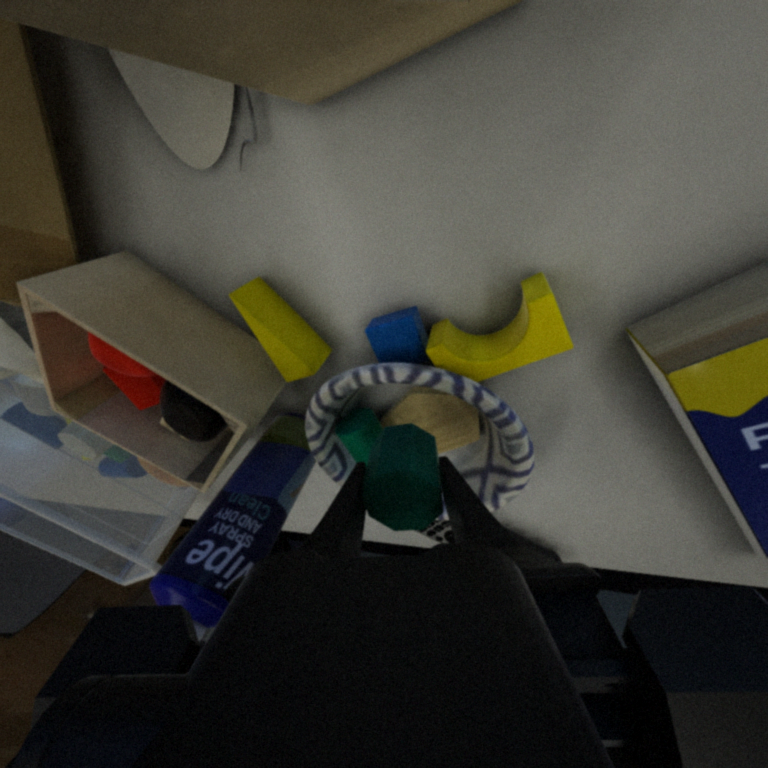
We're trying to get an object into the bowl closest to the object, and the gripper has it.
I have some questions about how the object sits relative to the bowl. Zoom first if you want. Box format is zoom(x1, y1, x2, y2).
zoom(170, 130, 620, 580)
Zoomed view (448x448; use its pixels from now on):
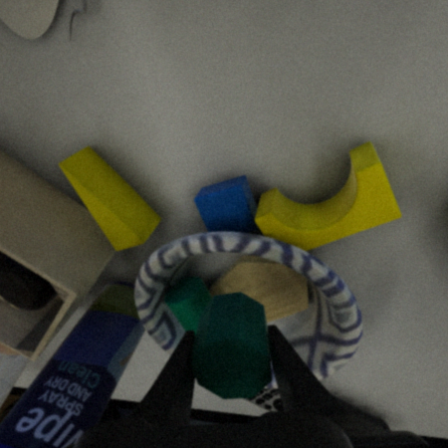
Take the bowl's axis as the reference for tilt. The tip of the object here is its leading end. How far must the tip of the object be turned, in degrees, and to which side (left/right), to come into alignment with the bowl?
7.0 degrees, right
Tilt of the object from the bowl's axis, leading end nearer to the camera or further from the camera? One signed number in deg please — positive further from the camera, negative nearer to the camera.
14.4
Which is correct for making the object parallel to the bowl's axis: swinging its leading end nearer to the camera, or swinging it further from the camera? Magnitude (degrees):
nearer, 14.4 degrees
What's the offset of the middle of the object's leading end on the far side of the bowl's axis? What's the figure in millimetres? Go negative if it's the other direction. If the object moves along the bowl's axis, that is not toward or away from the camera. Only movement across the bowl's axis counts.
-21
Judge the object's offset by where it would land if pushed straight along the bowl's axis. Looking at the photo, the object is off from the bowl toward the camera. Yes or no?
Yes
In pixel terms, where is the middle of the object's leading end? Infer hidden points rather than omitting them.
[233, 319]
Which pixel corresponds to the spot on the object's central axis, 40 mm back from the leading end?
[231, 372]
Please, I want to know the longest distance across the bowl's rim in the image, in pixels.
200 px
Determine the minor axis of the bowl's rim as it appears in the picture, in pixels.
124 px
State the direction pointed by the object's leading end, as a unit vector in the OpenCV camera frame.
[0.09, -0.42, 0.90]
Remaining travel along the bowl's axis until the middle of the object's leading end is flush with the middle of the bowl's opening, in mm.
9 mm
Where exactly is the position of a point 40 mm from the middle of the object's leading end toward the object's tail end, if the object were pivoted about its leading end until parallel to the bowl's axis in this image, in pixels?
[219, 382]
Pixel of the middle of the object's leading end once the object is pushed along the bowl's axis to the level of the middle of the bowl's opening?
[236, 307]
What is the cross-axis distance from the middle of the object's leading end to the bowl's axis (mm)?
21 mm
